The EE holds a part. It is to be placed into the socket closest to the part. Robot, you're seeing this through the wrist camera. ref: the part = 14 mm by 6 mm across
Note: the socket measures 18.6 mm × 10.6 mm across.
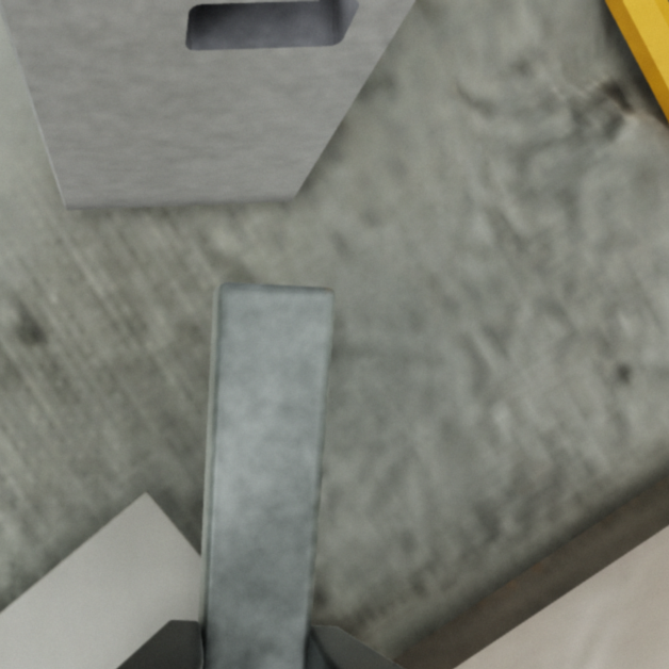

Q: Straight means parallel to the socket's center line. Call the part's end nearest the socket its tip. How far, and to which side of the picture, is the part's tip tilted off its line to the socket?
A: 5° to the right

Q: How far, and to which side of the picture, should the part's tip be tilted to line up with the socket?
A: 5° to the left

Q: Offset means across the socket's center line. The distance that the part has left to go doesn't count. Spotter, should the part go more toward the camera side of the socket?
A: Yes

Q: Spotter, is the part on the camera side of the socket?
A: No

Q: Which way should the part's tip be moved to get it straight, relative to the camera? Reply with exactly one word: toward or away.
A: away

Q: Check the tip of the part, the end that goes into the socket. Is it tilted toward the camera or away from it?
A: Toward the camera
